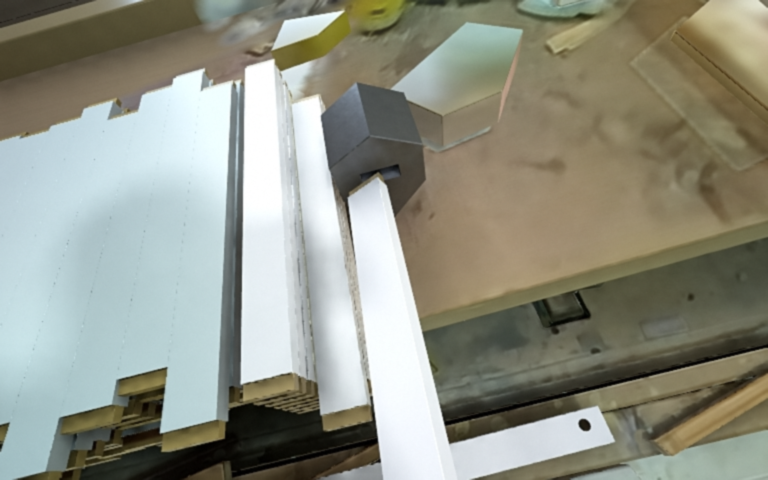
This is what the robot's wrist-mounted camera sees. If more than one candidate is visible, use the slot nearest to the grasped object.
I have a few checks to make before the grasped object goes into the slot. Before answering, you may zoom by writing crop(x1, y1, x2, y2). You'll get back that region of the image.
crop(260, 140, 450, 330)
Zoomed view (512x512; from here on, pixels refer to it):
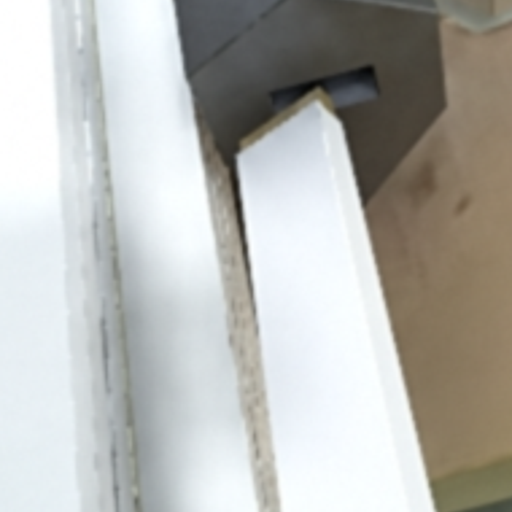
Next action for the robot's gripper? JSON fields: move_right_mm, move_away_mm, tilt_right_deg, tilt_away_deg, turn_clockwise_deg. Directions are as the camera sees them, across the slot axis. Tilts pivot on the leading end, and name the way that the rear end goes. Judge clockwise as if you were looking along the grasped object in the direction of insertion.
{"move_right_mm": 9.9, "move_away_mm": -1.3, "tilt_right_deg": 1, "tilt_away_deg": 9, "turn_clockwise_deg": 26}
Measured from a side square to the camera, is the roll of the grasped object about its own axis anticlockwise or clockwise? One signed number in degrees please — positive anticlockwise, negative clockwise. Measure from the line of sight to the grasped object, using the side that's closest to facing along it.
30.8
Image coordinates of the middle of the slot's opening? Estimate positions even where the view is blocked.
(324, 94)
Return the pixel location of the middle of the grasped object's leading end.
(284, 120)
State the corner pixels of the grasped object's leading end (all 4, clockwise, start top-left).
(239, 141), (318, 85), (331, 98), (253, 152)
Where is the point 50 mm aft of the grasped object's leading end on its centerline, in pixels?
(315, 289)
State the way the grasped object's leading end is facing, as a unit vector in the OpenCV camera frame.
[-0.15, -0.74, 0.65]
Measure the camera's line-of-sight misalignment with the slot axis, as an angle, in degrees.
48.3°
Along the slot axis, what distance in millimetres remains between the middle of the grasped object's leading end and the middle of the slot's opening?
3 mm
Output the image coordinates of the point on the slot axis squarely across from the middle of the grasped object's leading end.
(327, 106)
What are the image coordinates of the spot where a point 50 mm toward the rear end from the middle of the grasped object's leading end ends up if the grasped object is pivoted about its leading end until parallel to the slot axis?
(327, 311)
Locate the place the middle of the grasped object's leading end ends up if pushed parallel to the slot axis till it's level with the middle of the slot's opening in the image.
(282, 108)
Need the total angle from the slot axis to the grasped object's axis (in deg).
9.3°
